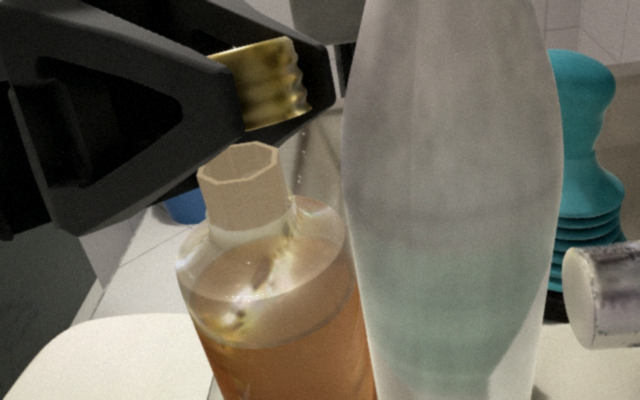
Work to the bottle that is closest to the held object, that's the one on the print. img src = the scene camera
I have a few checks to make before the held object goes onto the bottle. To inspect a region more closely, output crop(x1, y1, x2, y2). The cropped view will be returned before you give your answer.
crop(180, 30, 390, 240)
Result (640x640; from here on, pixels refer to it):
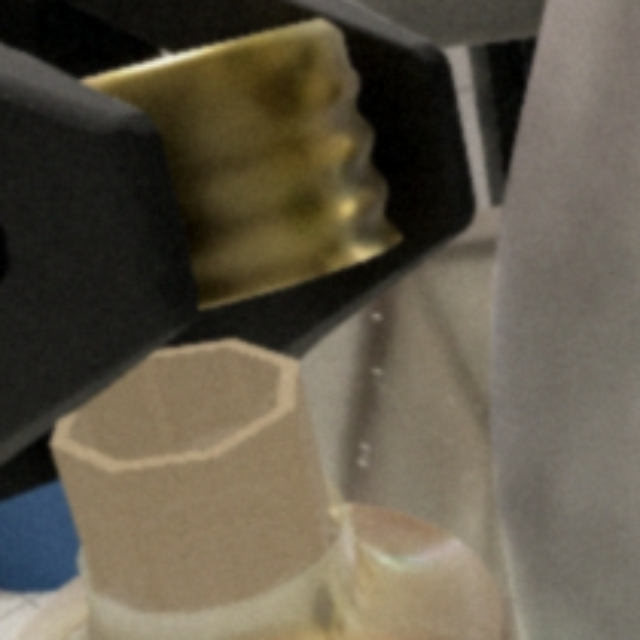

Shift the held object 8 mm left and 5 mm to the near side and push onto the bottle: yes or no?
No. Swing the held object's top 17.6 degrees to the near side, pivoting on its lower end. Then make that move, and push it straight on.
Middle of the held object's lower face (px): [244, 277]
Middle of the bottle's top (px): [177, 401]
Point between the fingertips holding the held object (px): [320, 177]
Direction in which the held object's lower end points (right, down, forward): [0.24, 0.93, 0.26]
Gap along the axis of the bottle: 7 mm
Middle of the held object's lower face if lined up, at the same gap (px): [156, 324]
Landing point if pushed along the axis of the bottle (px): [262, 353]
